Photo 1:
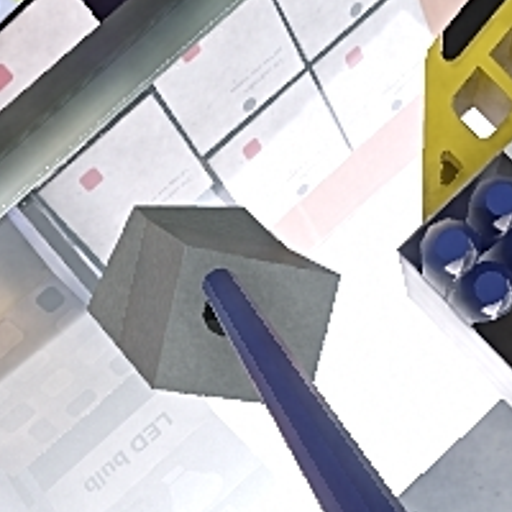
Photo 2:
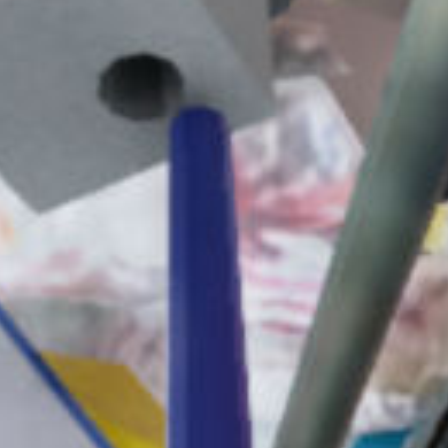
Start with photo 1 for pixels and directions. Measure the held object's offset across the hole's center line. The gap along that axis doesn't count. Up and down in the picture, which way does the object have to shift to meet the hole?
Down
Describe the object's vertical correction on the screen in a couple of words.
Move it down
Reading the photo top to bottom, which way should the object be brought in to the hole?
Toward the bottom
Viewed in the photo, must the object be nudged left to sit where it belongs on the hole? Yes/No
No
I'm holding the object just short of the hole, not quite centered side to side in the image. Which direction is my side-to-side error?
Leftward.
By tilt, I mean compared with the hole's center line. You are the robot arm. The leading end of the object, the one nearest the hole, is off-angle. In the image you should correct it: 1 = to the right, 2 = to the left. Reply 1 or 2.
2
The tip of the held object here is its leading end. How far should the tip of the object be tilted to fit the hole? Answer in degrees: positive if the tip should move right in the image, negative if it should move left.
-6°
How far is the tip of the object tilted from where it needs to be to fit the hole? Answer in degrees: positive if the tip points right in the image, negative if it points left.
+6°
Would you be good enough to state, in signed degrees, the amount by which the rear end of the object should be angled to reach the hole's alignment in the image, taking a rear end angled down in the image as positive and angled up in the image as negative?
-6°
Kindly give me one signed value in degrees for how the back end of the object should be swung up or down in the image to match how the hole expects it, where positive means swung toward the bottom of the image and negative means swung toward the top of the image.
-6°
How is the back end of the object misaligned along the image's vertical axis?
Tilted down
